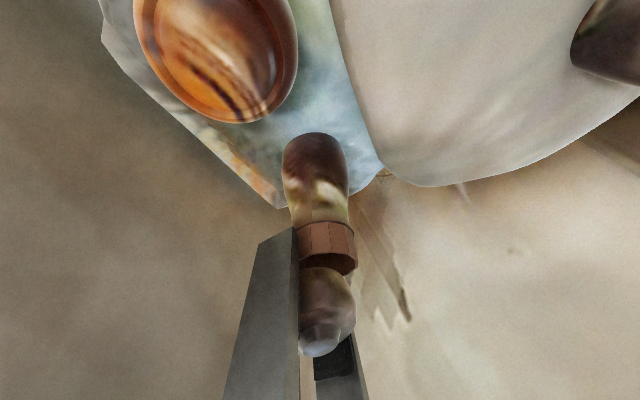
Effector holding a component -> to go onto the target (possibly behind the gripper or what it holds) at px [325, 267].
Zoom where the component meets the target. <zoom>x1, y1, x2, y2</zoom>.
<zoom>200, 190, 380, 370</zoom>
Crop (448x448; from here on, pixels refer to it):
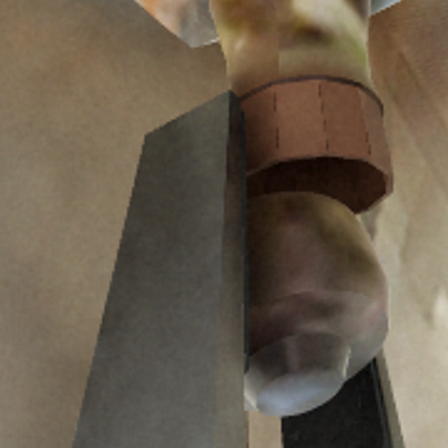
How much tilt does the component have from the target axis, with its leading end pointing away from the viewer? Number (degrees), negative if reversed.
16.3
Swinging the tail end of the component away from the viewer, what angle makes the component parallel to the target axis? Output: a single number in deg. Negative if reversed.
16.3
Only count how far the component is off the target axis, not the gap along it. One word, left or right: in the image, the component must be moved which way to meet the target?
right
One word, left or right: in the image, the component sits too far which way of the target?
left
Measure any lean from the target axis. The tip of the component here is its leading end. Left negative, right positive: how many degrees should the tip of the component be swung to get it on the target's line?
9.3°
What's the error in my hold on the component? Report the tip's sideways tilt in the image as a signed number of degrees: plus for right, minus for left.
-9.3°
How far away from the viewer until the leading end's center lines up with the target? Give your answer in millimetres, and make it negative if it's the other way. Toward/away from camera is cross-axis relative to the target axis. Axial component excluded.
-6.7
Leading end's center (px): (270, 259)
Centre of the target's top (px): (311, 193)
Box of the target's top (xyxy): [226, 152, 394, 226]
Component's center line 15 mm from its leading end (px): (285, 328)
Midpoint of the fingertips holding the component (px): (258, 181)
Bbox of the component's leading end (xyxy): [171, 190, 362, 318]
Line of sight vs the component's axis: 55.8°
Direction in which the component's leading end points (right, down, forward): [-0.24, -0.51, 0.83]
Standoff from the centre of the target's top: 10.7 mm
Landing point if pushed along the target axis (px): (268, 210)
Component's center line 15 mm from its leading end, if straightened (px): (274, 339)
